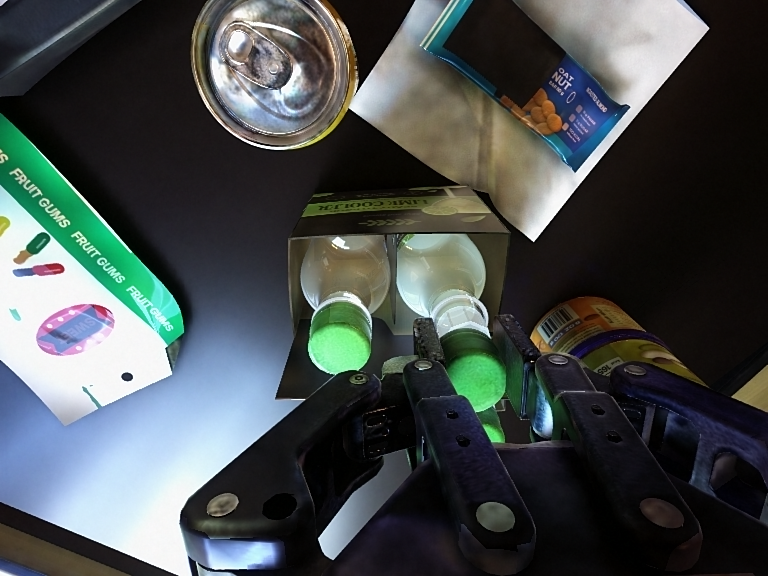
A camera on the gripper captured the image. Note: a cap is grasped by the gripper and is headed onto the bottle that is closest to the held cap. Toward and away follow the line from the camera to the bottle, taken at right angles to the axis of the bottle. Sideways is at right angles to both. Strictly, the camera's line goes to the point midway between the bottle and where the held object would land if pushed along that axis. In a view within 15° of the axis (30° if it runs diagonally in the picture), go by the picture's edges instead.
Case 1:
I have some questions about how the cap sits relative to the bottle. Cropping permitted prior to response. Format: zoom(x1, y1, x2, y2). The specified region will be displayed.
zoom(400, 310, 530, 440)
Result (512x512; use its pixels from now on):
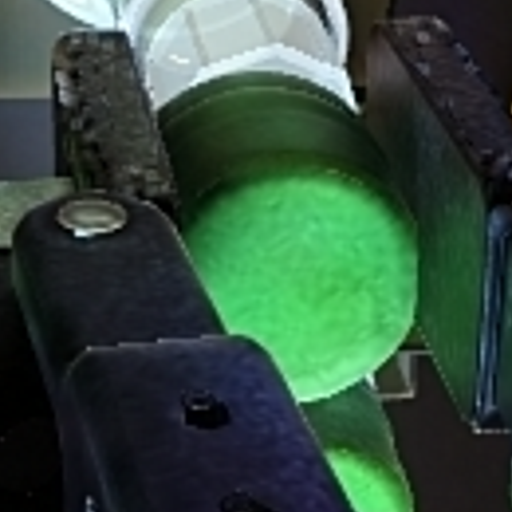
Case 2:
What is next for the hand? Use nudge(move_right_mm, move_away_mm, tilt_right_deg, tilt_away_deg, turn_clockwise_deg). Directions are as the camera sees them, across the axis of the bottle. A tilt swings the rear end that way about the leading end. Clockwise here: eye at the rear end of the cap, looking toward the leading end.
nudge(3.4, 2.6, -1, 7, 0)
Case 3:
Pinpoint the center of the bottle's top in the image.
x=263, y=131
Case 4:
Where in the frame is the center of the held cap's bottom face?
x=250, y=193
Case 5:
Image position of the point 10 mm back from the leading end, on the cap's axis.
x=269, y=244
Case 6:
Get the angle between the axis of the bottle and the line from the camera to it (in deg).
34
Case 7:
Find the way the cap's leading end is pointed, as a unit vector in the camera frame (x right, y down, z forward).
[-0.01, -0.31, 0.95]
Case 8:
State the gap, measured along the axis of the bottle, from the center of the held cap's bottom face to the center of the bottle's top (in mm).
13.0
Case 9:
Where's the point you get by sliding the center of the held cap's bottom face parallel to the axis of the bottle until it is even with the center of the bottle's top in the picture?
x=224, y=122
